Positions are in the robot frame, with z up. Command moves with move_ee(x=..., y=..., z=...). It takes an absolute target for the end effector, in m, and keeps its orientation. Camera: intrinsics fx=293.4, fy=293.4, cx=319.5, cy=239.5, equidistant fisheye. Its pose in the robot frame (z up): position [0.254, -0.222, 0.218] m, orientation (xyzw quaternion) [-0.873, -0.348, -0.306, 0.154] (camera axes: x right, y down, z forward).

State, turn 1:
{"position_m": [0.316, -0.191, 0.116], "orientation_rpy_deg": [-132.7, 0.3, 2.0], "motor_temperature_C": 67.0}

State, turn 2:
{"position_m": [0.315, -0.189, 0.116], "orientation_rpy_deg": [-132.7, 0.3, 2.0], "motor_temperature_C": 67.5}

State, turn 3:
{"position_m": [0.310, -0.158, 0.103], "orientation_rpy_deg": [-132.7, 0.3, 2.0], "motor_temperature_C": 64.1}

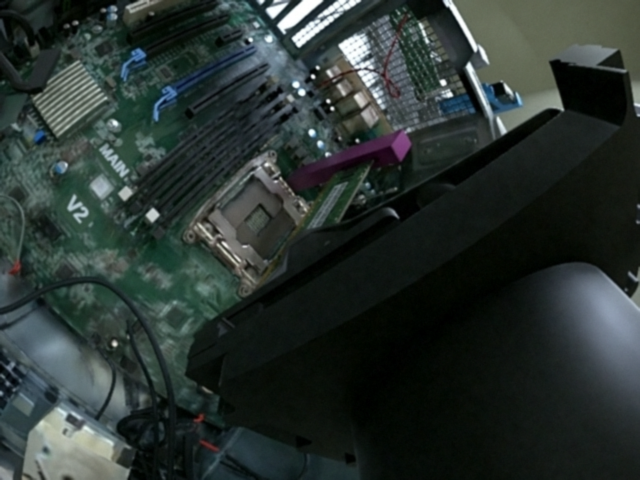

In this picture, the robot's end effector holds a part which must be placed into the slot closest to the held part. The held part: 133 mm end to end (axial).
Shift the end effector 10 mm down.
move_ee(x=0.310, y=-0.158, z=0.093)

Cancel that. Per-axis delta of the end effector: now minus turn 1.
[-0.006, 0.033, -0.013]

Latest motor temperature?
64.1 C

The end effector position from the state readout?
[0.310, -0.158, 0.103]
